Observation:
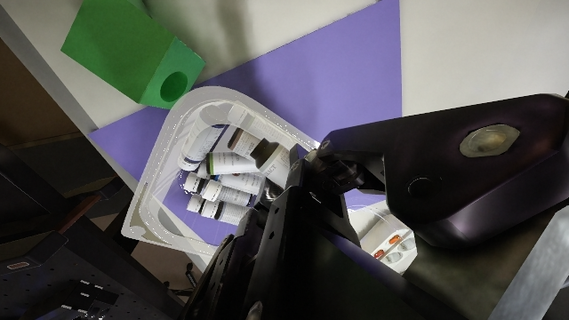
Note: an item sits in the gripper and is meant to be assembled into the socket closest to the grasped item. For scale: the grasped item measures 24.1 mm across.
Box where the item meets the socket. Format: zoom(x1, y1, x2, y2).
zoom(20, 0, 310, 290)
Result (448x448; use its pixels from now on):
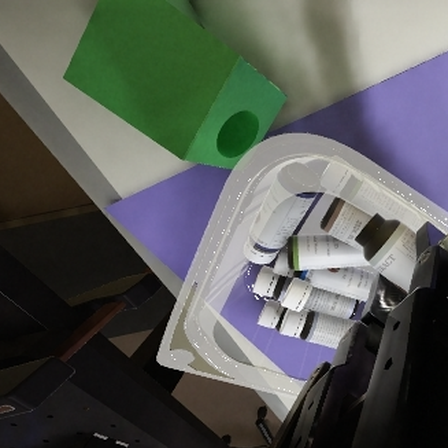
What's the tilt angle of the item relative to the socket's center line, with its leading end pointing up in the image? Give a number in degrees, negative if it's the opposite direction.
4
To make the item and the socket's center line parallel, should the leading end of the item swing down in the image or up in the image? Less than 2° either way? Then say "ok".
Down
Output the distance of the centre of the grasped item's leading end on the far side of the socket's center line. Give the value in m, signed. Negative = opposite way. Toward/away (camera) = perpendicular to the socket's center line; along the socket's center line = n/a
-0.0136
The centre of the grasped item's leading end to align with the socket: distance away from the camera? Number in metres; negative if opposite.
0.0136
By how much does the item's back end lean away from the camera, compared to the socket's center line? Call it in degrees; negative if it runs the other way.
3
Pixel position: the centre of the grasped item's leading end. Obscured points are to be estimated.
x=365, y=226
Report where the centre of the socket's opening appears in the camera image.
x=239, y=135
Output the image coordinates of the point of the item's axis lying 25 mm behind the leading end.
x=408, y=261
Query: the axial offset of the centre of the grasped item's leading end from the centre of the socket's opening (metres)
0.0738 m
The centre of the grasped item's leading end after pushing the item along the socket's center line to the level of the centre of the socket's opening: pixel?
x=221, y=123
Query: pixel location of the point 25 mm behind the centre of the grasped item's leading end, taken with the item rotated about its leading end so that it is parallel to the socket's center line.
x=411, y=258
